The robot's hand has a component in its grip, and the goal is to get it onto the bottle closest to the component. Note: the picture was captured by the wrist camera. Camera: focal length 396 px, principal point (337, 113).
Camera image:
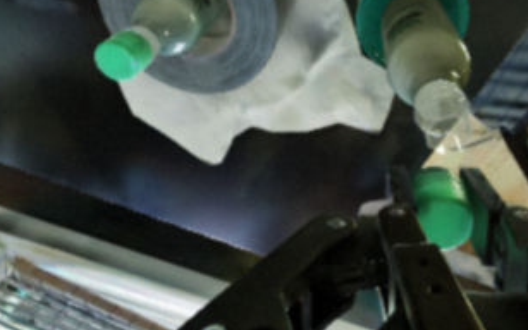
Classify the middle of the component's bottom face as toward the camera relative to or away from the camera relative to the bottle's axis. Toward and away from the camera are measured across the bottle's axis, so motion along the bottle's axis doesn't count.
away

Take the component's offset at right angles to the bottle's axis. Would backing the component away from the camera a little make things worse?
Yes

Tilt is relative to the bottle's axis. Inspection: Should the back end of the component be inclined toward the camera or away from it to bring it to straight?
The back end should be inclined 5° away from the camera.

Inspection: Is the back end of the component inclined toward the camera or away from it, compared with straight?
The back end is inclined 5° toward the camera.

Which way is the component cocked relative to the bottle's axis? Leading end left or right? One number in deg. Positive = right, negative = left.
-2

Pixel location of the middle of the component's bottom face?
(432, 191)

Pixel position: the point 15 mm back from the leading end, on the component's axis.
(438, 215)

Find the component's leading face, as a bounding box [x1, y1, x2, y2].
[401, 166, 463, 215]

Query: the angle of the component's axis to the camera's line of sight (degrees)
38

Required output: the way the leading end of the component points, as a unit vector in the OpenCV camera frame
[0.06, -0.43, 0.90]

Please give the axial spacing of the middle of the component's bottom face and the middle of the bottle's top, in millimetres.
17

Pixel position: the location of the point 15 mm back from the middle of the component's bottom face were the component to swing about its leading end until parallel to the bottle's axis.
(437, 218)
